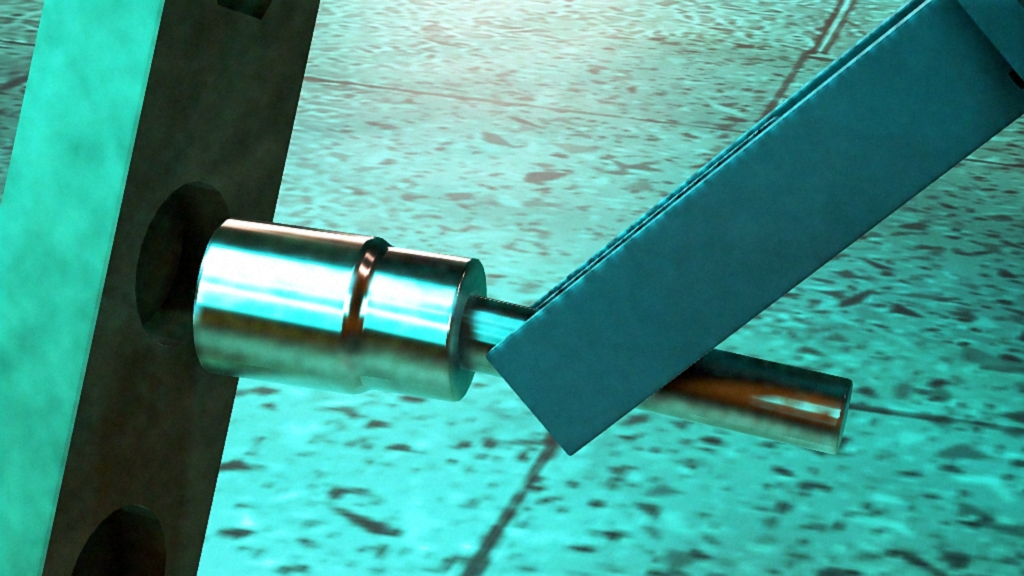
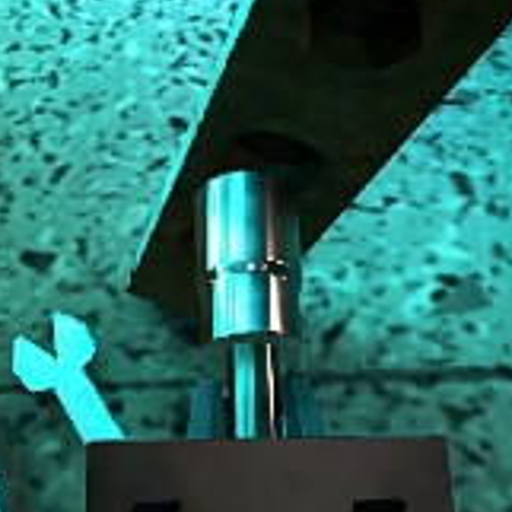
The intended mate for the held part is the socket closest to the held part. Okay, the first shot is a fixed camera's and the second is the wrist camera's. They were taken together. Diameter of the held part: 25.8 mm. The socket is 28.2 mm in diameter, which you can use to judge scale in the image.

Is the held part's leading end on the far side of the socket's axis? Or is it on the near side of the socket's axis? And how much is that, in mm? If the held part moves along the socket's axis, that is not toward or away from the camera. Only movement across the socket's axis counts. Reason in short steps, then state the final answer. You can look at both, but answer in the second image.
The second image: leading end at [244, 198], socket at [272, 164]
The first image: leading end at [220, 294], socket at [185, 264]
Let g be the gap along the axis, d the offset away from the second image's camera, and s the offset to the right in the second image
s ≈ -5.2 mm
In the second image it looks 10.2 mm out along the axis: 0.82 g + 0.57 d + 0.01 s = 10.2
In the first image it looks 3.5 mm across the axis (down is positive): 0.97 d - 0.23 s = 3.5
Solving: g = 10.9 mm, d = 2.4 mm
Final answer: far side, 2.4 mm

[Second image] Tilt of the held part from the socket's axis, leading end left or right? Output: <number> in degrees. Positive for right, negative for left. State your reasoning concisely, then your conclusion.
Leading end at [244, 198]
50 mm back along its center line: [254, 386]
If it were straight, that would be at [202, 381]
The difference has a component of 52.3 px right
At about 4.47 px/mm, that's 52.3 / 4.47 = 11.7 mm
Its rear end leans asin(11.7 / 50) = 14° that way, so its leading end points left
Final answer: -14

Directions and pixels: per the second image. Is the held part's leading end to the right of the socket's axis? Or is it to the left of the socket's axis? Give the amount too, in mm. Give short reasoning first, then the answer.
Leading end at [244, 198], socket at [272, 164]
Gap along the axis ≈ 10.8 mm
Pushed straight in, it lands at [252, 164]
Its miss has a component of 19.6 px left
Scale that way ≈ 3.75 px/mm
Offset = 19.6 / 3.75 = 5.2 mm
Final answer: left, 5.2 mm

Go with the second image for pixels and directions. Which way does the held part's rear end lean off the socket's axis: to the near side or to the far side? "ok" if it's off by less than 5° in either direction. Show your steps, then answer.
If it were straight, the held part would be seen about 58° from end-on
It's seen about 57° from end-on
Its rear end leans 58 - 57 = 1° to the near side, so its leading end points to the far side
Final answer: ok
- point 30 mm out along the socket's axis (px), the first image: [338, 300]
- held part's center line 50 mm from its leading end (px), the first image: [516, 337]
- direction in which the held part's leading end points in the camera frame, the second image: [0.00, -0.82, 0.58]
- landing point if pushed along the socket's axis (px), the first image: [166, 281]

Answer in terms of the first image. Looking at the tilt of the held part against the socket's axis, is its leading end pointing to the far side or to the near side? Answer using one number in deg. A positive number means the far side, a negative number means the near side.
-13
